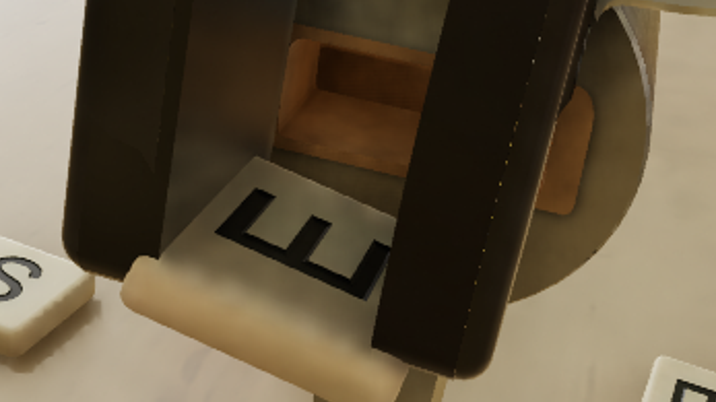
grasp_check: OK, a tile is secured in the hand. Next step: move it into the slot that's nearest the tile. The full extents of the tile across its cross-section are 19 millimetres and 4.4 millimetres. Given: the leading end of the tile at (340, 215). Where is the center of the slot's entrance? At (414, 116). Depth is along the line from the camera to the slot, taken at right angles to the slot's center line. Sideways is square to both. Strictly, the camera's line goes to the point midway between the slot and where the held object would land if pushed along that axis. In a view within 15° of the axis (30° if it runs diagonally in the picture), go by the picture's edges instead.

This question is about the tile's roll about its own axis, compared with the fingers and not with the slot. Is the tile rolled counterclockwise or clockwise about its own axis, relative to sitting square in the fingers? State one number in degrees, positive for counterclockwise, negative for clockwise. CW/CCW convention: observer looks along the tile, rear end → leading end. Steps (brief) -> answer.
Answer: Across its leading end, its midline runs from (230, 166) to (451, 264)
Square in the fingers, that would run from (226, 183) to (457, 247)
So it's rolled about 9° clockwise
Answer: -9

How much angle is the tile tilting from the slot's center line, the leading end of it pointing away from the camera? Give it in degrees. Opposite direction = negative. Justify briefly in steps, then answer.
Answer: If it were straight, the tile would be seen about 33° from end-on
It's seen about 29° from end-on
Its rear end leans 33 - 29 = 4° closer to the camera, so its leading end points farther from the camera
Answer: 4

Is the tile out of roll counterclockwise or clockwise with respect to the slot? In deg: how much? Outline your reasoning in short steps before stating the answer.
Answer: Across its leading end, its midline runs from (230, 166) to (451, 264)
Matched to the slot, that would run from (225, 187) to (457, 243)
So it's rolled about 12° clockwise
Answer: 12° clockwise

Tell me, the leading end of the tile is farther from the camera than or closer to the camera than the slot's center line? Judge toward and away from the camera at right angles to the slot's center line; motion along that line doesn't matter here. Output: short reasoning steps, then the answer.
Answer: Leading end at (340, 215), slot at (414, 116)
Gap along the axis ≈ 13.8 mm
Pushed straight in, it lands at (384, 141)
Its miss has a component of 37.2 px farther from the camera
Scale that way ≈ 10.02 px/mm
Offset = 37.2 / 10.02 = 3.7 mm
Answer: farther

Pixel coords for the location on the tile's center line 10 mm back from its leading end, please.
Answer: (300, 272)

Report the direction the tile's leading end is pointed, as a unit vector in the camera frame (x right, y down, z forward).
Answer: [0.18, -0.29, 0.94]

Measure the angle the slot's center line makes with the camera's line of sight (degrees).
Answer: 27

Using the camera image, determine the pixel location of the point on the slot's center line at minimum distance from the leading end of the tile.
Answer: (374, 187)

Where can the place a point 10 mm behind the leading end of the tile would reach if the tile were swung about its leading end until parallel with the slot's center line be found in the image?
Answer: (299, 282)
